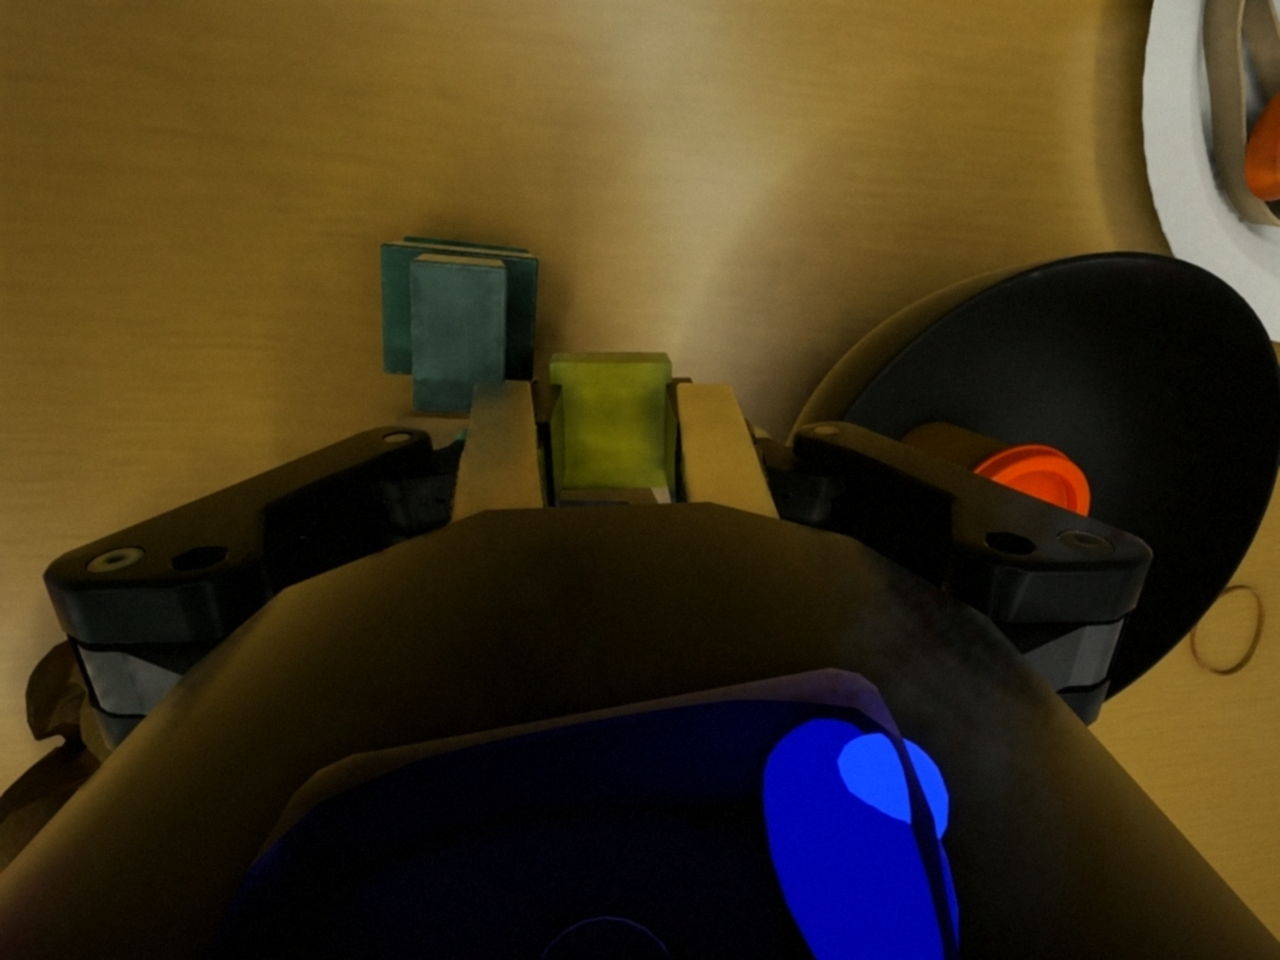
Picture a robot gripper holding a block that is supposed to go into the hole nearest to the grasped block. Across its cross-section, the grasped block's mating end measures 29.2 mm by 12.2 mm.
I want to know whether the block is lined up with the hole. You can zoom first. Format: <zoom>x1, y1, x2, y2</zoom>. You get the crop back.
<zoom>500, 220, 820, 540</zoom>
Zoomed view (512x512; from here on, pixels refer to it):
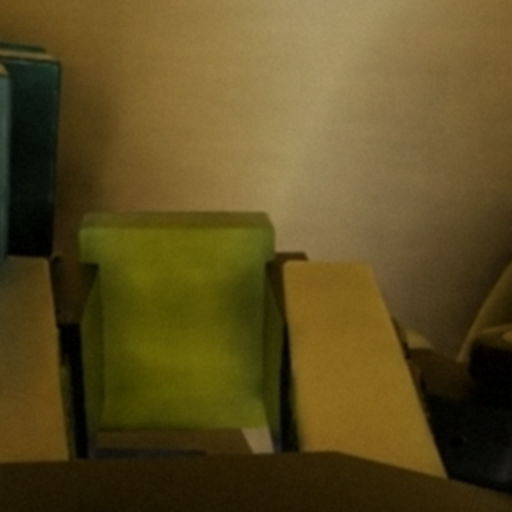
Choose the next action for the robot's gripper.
Tilt the block's tail end 5° right, pivoting on its leading end. Roll it 8° counterclockwise, as seen from its tail end. Shift the block 10.1 mm left and 10.2 mm toward the camera. Then push it straight in.
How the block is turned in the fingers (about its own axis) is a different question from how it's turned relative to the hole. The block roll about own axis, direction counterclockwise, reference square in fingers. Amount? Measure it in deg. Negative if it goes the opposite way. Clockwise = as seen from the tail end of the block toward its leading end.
0
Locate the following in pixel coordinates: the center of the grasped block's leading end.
(178, 420)
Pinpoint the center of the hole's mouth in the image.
(110, 468)
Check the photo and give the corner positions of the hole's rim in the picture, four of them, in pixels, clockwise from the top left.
(2, 446), (207, 450), (223, 491), (1, 488)
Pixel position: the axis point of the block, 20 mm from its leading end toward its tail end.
(176, 300)
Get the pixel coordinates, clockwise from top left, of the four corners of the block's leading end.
(93, 408), (263, 405), (269, 432), (87, 435)
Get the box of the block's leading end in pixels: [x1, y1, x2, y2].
[87, 405, 269, 435]
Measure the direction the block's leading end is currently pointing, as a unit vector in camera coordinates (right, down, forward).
[0.00, 0.93, 0.36]
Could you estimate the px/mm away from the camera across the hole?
2.7
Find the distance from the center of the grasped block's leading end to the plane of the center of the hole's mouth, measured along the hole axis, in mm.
4.7 mm
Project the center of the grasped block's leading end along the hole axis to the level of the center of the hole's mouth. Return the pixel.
(176, 447)
